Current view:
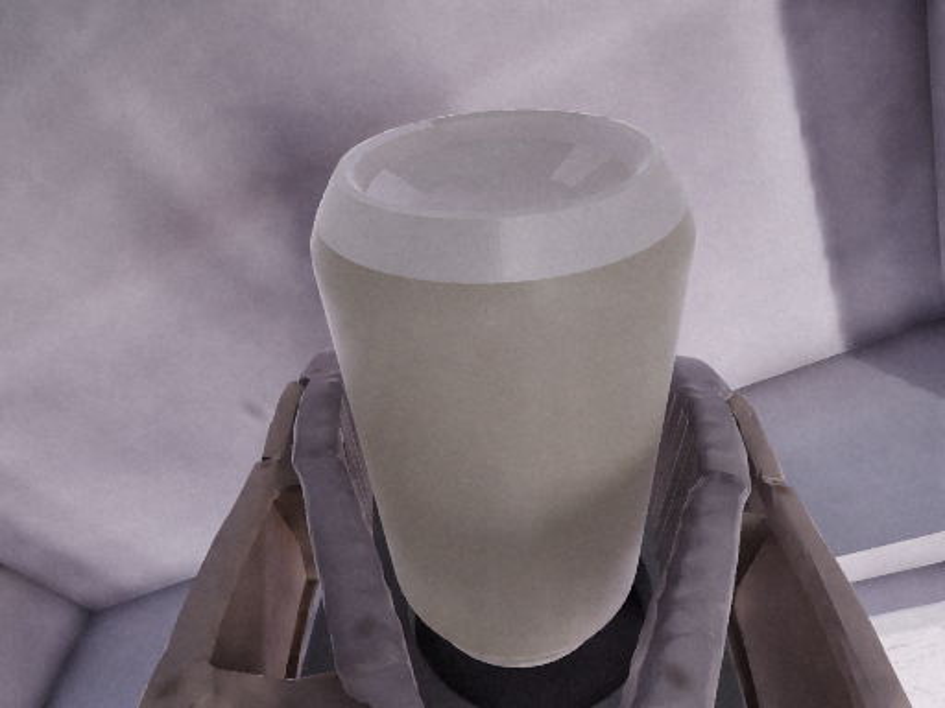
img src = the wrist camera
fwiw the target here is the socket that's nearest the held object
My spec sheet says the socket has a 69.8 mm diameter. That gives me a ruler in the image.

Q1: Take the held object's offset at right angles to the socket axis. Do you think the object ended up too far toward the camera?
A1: No
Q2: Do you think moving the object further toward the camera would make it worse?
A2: No
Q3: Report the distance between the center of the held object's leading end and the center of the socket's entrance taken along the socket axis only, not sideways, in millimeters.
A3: 0.9
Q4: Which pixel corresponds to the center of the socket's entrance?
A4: (527, 584)
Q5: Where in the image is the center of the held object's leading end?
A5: (514, 571)
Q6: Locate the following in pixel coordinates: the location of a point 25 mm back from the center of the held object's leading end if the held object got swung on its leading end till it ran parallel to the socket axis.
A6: (512, 520)
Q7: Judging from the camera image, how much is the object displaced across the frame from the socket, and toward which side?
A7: 3.6 mm toward the left
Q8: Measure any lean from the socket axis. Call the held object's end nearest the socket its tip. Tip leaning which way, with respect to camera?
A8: Toward the camera.
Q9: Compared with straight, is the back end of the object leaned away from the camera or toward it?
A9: Away from the camera
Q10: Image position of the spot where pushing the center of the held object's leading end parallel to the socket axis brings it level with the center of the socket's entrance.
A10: (514, 573)
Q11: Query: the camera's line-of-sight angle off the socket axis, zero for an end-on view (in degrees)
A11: 29
